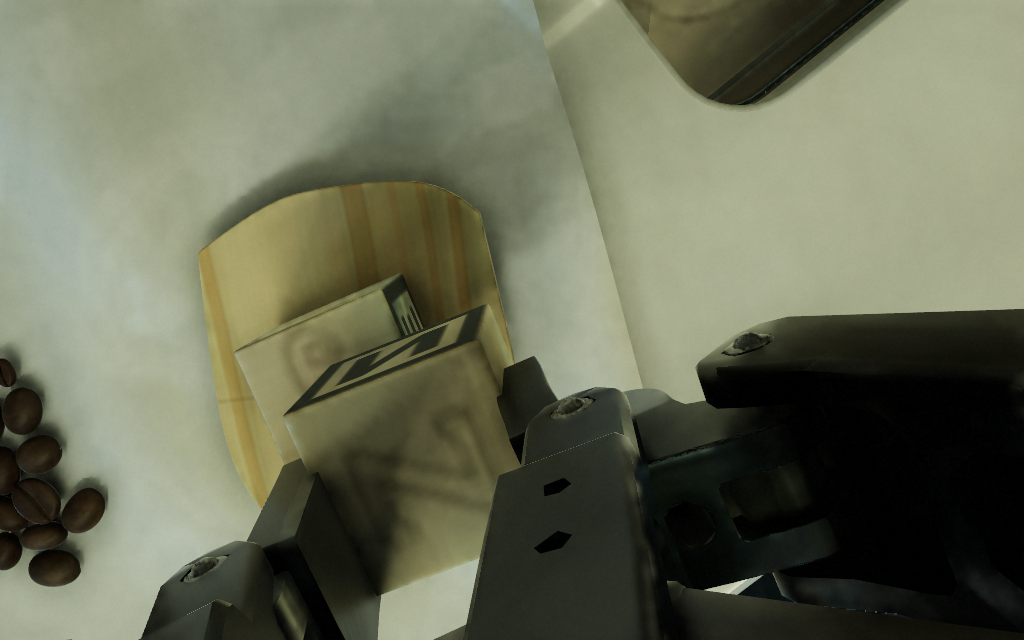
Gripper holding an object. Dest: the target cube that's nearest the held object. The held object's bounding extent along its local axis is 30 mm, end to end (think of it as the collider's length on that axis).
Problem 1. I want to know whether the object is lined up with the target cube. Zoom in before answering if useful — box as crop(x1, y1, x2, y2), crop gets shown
crop(90, 10, 720, 640)
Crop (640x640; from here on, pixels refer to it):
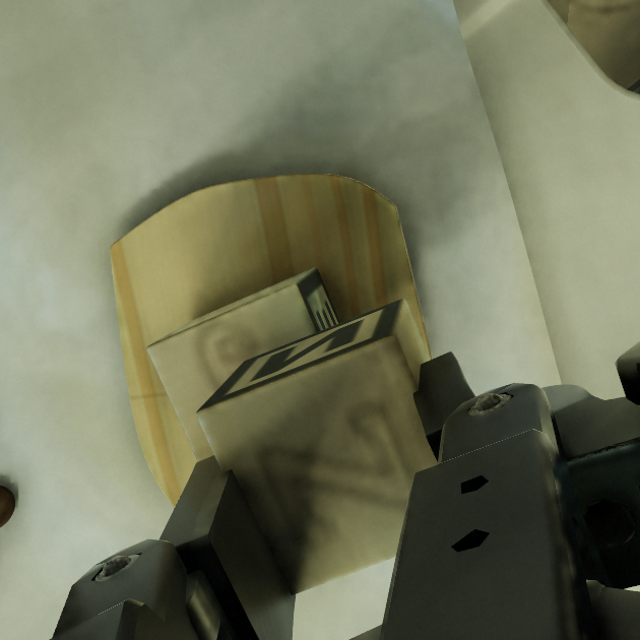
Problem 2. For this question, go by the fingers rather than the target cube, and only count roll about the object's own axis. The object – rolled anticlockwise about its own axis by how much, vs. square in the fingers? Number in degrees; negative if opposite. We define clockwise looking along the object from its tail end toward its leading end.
-1
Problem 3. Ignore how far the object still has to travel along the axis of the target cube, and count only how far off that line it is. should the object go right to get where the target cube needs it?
no
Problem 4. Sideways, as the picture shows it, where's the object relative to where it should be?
Too far right
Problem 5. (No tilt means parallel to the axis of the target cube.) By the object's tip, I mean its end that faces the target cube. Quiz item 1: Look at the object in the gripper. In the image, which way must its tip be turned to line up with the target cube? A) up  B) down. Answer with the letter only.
B
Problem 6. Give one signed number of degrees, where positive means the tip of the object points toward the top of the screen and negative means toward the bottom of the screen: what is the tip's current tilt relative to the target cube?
2
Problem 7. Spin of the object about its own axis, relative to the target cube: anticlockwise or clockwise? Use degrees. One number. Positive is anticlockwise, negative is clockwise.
-1
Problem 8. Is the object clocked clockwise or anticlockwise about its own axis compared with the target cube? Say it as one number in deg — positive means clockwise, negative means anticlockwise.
+1
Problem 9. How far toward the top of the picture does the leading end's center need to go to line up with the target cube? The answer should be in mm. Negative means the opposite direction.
+1.7
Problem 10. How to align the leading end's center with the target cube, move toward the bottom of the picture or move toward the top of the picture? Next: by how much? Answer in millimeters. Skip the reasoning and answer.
up, 1.7 mm
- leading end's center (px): (357, 408)
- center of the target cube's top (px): (253, 391)
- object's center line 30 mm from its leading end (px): (339, 468)
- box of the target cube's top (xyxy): [140, 281, 363, 497]
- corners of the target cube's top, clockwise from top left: (140, 347), (295, 281), (363, 434), (212, 497)
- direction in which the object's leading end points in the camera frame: [0.00, -0.17, 0.98]
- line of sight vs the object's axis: 16 degrees
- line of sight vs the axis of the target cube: 16 degrees
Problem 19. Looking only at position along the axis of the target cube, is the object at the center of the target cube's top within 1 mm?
no
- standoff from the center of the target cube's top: 6.4 mm
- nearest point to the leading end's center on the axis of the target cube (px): (246, 399)
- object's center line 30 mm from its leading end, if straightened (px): (340, 460)
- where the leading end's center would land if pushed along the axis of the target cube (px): (360, 400)
